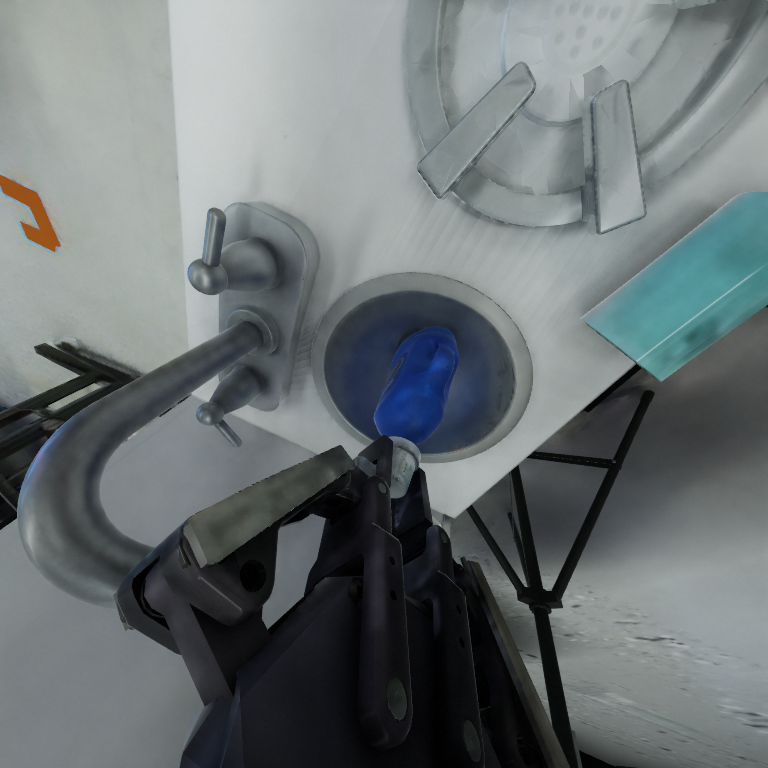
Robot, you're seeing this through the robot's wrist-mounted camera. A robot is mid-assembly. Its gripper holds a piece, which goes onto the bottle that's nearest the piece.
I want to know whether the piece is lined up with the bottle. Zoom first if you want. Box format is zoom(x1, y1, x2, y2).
zoom(360, 390, 460, 490)
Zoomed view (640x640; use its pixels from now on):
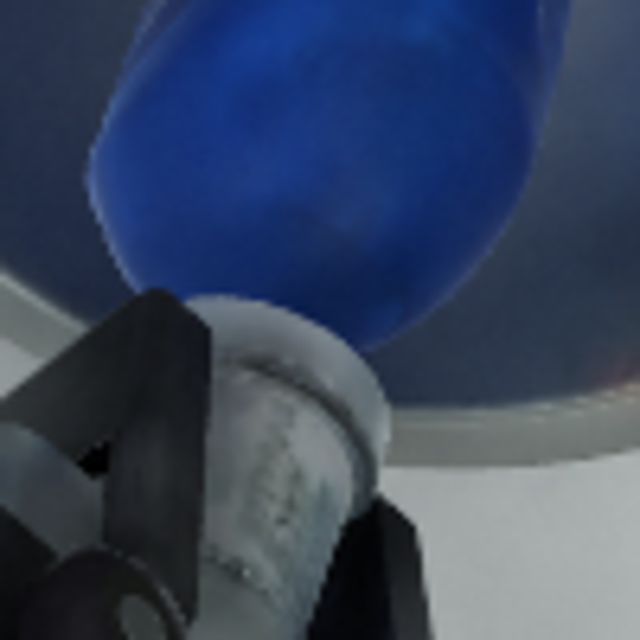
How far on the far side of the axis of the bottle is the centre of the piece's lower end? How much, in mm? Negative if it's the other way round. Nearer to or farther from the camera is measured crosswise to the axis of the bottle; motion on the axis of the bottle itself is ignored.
3
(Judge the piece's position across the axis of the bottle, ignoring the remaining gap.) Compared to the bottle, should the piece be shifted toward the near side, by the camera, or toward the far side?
Toward the near side, 3 mm.
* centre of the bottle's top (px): (288, 283)
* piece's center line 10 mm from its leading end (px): (224, 482)
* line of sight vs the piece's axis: 50°
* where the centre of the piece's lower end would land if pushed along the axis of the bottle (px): (276, 302)
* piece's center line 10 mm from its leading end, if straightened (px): (229, 481)
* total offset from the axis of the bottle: 3 mm
